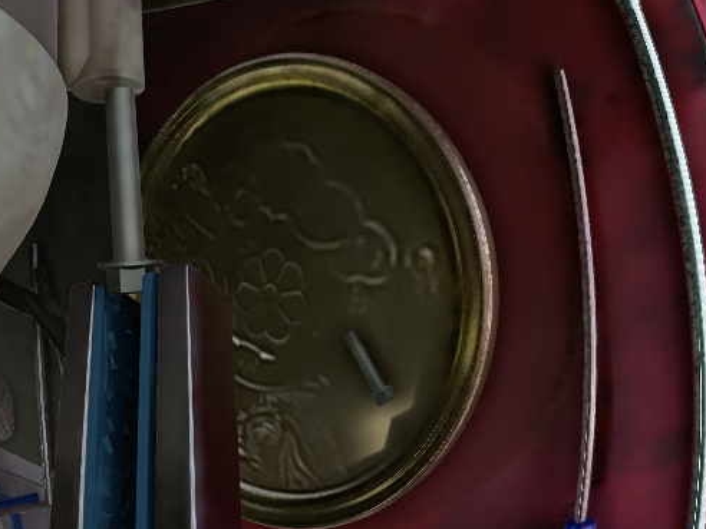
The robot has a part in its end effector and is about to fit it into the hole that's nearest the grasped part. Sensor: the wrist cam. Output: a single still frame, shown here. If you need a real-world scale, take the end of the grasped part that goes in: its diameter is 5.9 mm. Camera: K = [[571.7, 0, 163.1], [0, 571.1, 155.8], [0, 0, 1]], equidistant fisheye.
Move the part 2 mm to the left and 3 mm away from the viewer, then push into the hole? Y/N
No. Tilt the part's rear end 3.8 deg toward the viewer, pivoting on its leading end. Then make that move, and push it straight in.

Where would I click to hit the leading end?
(119,89)

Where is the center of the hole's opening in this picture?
(108,91)

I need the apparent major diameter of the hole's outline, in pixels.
32 px

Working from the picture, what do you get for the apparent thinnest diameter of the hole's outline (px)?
12 px

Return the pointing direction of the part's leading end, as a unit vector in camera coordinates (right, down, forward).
[-0.07, -0.98, 0.21]

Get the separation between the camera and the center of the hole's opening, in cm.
11.7 cm

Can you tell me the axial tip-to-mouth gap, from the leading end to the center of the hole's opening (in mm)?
1 mm

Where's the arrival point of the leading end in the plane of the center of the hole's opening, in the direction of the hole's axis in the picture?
(119,85)
